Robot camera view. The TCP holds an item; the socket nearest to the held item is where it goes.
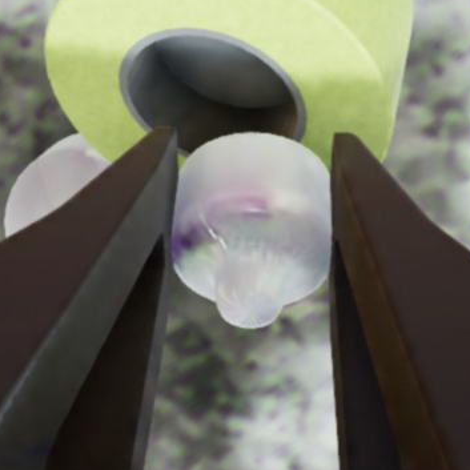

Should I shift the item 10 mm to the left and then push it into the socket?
No. Swing the item's tail end 11.1° to the left and 7.4° further from the camera, pivoting on its leading end. Then make that move, and slide it straight in.
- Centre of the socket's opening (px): (211, 102)
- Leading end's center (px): (254, 186)
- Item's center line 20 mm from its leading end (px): (249, 305)
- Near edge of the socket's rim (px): (230, 42)
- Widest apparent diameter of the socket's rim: 177 px
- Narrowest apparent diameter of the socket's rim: 117 px
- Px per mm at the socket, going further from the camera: 4.3
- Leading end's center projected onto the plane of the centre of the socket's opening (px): (273, 128)
